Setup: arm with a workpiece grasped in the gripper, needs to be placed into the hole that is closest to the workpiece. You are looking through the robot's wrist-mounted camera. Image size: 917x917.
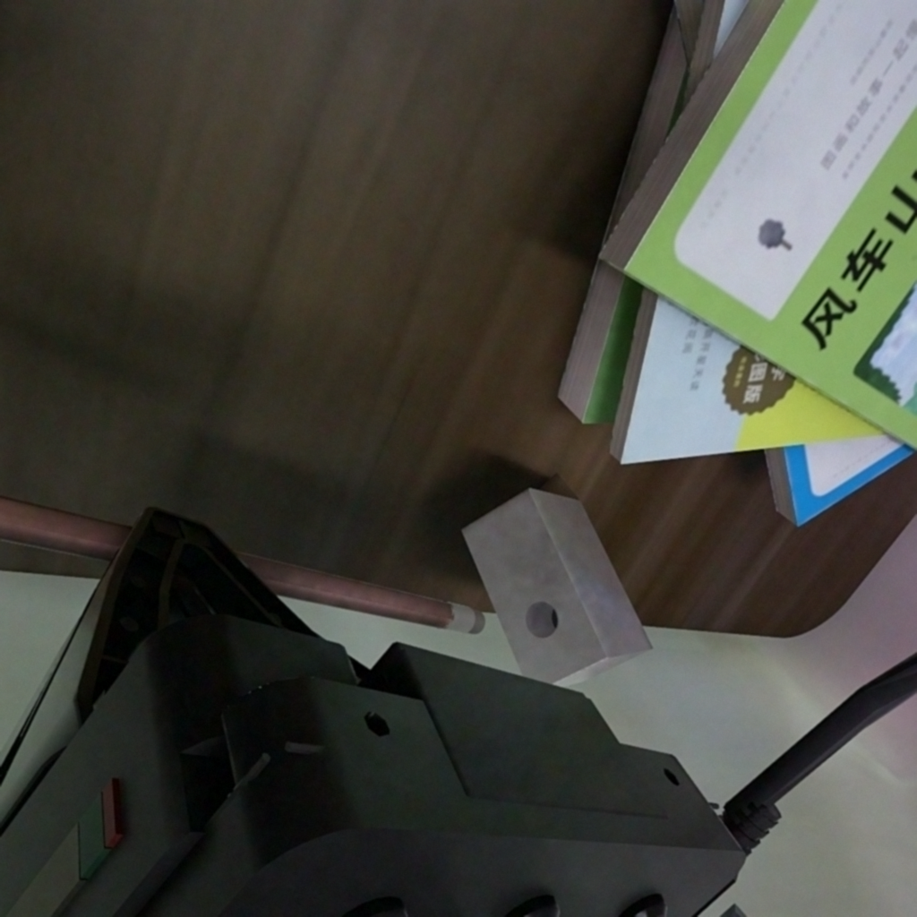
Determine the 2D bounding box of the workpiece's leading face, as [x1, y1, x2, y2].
[468, 610, 487, 634]
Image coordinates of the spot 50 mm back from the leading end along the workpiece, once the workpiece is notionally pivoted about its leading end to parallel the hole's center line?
(369, 630)
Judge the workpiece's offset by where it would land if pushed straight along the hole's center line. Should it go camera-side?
Yes.
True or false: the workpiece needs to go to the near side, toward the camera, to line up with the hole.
True
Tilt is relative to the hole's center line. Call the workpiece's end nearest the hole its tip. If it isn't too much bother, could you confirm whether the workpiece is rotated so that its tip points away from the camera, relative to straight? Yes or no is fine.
No
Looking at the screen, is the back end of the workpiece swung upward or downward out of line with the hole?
upward
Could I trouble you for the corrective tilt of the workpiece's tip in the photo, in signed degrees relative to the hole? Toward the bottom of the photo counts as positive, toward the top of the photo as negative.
-10°
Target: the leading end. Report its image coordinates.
(477, 622)
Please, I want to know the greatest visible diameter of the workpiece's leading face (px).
24 px
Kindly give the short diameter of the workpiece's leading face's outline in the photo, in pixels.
18 px
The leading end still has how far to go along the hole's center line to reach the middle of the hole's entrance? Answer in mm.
31.6 mm
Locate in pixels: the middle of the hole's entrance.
(541, 619)
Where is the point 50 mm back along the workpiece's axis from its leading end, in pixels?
(349, 594)
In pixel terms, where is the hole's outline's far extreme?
(525, 620)
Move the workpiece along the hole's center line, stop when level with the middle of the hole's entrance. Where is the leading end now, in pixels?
(526, 619)
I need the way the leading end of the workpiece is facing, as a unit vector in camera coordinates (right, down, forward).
[0.64, 0.29, 0.71]
